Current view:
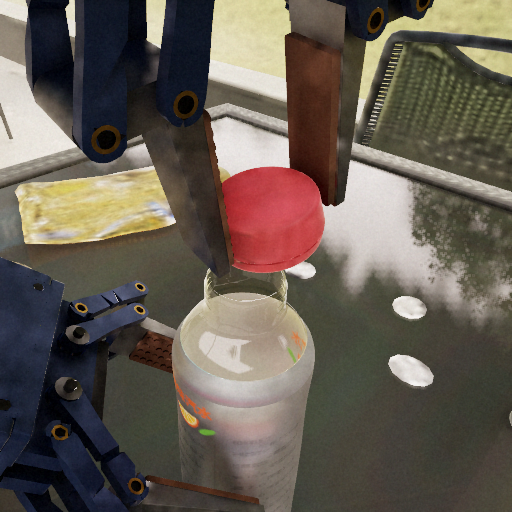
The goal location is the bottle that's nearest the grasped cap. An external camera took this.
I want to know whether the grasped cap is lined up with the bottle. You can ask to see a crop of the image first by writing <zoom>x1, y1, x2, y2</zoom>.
<zoom>150, 160, 380, 390</zoom>
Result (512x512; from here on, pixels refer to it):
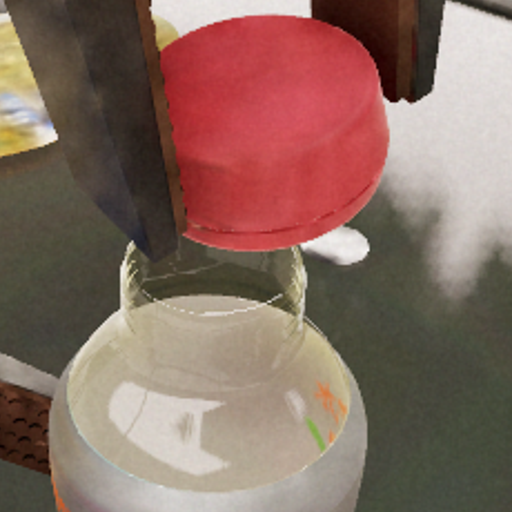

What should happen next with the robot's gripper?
Swing the grasped cap's back end 9 degrees to the right and 9 degrees away from the viewer, pivoting on its leading end. Move the grasped cap 7.5 mm to the left and 0.7 mm away from the viewer. Then slide it straight on.

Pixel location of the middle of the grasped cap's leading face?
(264, 171)

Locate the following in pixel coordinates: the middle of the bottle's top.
(214, 258)

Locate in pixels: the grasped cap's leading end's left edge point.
(148, 179)

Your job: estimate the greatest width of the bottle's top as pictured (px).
176

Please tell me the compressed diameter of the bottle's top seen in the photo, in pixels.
106

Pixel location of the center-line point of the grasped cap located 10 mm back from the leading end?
(257, 122)

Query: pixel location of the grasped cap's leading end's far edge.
(263, 99)

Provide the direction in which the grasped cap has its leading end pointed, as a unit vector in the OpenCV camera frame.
[0.12, 0.72, 0.68]

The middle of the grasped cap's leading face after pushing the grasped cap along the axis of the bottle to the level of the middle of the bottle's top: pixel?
(258, 263)

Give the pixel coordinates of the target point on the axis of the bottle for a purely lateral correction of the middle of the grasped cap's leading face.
(217, 166)

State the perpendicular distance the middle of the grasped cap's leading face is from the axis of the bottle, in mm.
7.5
